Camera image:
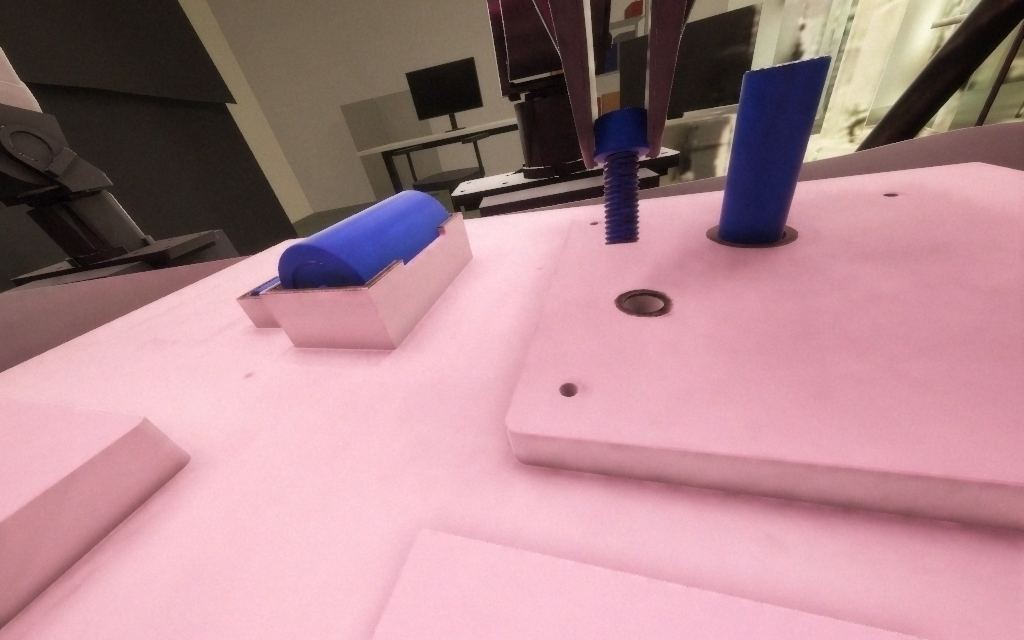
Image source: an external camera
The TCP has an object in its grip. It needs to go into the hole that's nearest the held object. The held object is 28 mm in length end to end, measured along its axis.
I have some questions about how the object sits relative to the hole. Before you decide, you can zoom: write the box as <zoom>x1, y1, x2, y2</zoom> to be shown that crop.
<zoom>500, 80, 750, 330</zoom>
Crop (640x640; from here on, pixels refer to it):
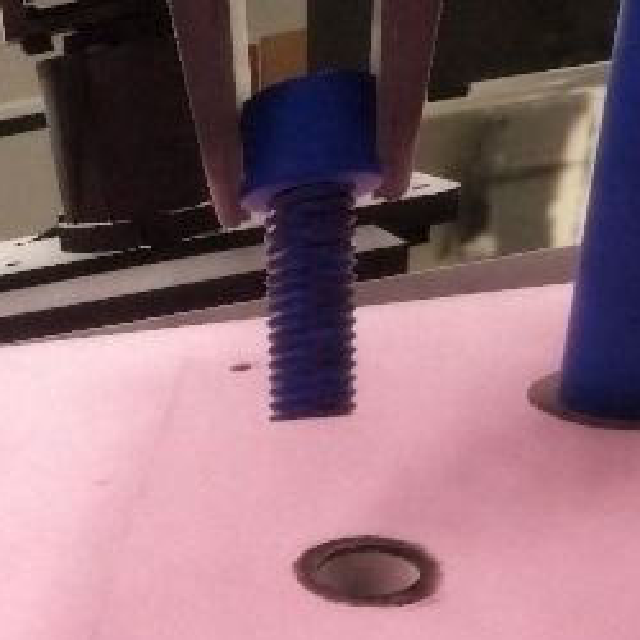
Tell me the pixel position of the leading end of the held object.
(312, 418)
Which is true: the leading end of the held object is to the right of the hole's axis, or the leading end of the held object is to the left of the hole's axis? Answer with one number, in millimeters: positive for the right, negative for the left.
-5
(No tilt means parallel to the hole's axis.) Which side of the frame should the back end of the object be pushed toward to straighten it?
Right
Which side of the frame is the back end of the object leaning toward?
Left
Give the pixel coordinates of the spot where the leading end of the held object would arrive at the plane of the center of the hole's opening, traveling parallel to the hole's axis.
(312, 519)
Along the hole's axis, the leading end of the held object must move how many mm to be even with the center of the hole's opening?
11 mm
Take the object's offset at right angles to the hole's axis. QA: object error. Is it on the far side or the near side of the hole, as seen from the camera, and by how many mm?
Far side, 10 mm
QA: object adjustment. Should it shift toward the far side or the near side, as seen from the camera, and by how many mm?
Near side, 10 mm
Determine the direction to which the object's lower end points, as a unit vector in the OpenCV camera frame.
[0.08, 0.98, 0.18]
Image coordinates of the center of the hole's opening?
(368, 569)
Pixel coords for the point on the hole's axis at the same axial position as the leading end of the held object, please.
(372, 459)
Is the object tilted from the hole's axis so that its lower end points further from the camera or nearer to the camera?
Nearer
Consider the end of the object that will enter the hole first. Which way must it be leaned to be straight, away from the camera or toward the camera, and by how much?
Away from the camera, 22.8°
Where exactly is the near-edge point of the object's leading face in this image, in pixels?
(310, 418)
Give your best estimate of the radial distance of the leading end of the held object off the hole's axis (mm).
11 mm
